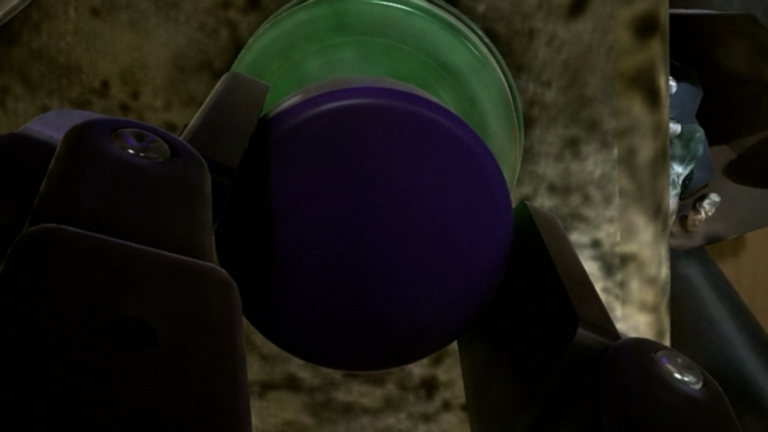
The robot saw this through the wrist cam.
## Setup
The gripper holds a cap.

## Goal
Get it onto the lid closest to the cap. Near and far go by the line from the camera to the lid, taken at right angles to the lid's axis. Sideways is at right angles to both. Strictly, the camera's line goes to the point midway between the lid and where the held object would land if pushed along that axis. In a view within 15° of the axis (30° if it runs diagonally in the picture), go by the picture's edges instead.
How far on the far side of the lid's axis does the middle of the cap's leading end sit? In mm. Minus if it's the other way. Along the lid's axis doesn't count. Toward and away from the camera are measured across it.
-10.3

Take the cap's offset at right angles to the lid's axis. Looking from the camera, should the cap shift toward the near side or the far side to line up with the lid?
Far side

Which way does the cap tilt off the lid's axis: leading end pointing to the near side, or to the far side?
far side

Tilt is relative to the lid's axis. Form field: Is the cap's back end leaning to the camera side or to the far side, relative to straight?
The back end leans 8° to the camera side.

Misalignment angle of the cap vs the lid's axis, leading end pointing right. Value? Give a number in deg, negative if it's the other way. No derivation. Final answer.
-10

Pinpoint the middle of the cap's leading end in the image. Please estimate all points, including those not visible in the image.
[360, 209]

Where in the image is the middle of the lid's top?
[362, 154]

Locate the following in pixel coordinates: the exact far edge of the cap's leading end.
[312, 323]

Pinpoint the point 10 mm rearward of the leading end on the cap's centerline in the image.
[365, 230]

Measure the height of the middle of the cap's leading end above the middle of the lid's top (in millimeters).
56.3

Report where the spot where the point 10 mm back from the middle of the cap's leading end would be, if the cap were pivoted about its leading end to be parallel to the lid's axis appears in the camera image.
[350, 234]

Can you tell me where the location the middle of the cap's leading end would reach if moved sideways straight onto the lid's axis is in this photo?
[313, 255]

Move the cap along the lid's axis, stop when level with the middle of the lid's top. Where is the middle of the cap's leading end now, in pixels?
[395, 120]

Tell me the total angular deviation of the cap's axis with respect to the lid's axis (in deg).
12
